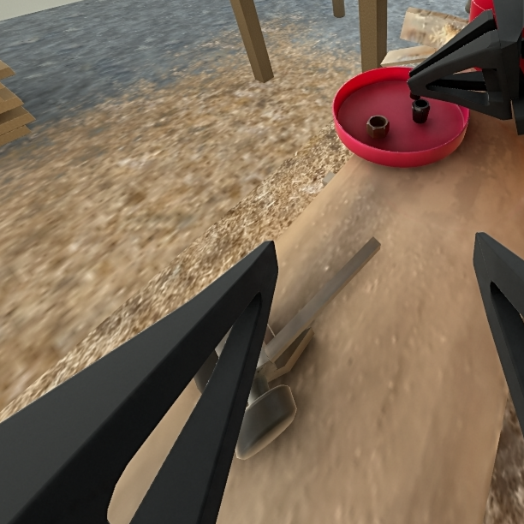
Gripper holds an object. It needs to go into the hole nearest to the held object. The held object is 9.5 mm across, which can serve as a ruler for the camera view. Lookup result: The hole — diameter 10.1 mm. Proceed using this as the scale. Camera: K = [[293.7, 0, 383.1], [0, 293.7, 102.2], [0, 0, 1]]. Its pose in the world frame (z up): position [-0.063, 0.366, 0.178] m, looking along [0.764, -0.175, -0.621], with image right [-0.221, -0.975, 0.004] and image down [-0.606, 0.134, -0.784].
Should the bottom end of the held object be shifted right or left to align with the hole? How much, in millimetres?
right, 6 mm
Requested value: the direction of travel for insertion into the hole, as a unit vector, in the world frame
[0.00, 0.00, -1.00]
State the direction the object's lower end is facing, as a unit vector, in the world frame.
[0.14, 0.10, -0.99]
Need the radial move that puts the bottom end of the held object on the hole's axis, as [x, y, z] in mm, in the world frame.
[-7.6, -3.4, 0.0]
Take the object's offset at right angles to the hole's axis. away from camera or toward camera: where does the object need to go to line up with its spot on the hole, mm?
toward camera, 6 mm
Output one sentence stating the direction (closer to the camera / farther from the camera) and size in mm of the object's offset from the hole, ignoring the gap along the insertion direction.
The object is 6 mm farther from the camera.
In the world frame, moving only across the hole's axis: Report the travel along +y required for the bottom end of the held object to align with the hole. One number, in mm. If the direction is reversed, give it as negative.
-3
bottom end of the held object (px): (414, 96)
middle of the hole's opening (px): (421, 103)
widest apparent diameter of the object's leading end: 11 px
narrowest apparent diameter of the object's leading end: 7 px
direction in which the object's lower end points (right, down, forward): [-0.13, 0.70, 0.70]
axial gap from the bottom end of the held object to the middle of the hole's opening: 2 mm
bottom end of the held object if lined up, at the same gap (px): (421, 101)
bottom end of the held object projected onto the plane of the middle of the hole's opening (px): (414, 98)
